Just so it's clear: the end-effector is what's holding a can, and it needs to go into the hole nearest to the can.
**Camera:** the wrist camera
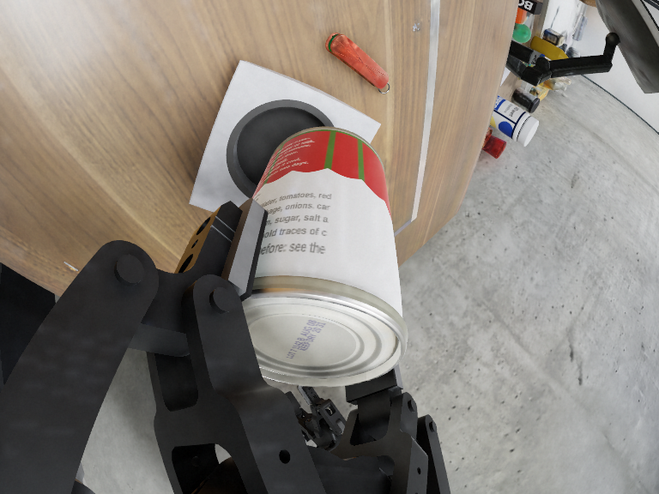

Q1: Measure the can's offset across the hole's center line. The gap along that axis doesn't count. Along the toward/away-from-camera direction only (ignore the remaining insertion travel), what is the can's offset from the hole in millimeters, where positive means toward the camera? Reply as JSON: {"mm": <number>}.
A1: {"mm": -6.8}

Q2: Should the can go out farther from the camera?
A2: No

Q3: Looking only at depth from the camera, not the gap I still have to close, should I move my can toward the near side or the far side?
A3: Toward the near side.

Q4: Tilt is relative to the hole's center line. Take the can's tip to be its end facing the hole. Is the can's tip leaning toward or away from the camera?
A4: It's leaning toward the camera.

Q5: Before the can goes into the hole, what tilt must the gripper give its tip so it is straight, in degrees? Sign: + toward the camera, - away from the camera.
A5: -8°

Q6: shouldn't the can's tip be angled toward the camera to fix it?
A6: no

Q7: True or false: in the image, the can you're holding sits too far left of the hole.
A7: False

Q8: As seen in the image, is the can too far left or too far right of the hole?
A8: Too far right

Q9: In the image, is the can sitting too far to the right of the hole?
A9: Yes

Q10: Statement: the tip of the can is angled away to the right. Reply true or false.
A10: true
